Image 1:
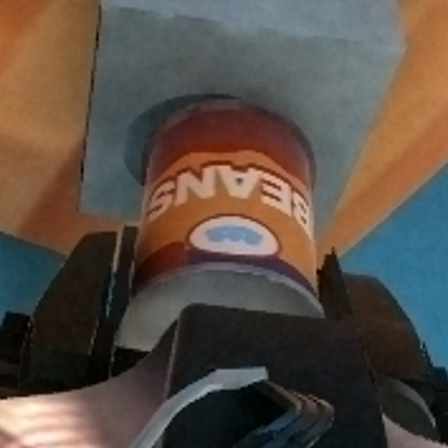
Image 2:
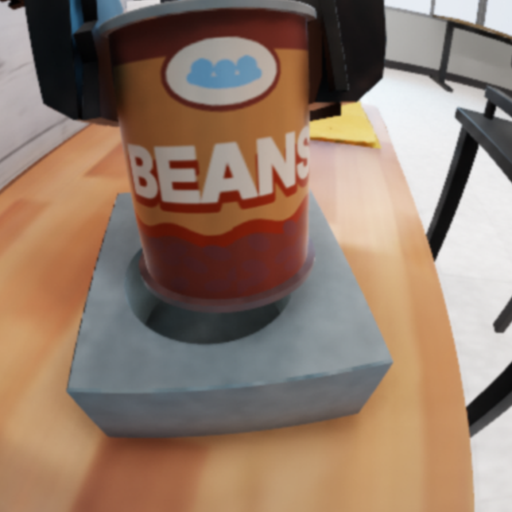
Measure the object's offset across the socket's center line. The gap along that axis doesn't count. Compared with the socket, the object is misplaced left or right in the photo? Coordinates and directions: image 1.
Right
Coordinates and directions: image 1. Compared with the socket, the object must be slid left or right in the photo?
Left
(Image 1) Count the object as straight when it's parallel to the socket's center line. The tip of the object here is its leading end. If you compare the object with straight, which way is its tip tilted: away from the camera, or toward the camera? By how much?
Away from the camera, 10.9 degrees
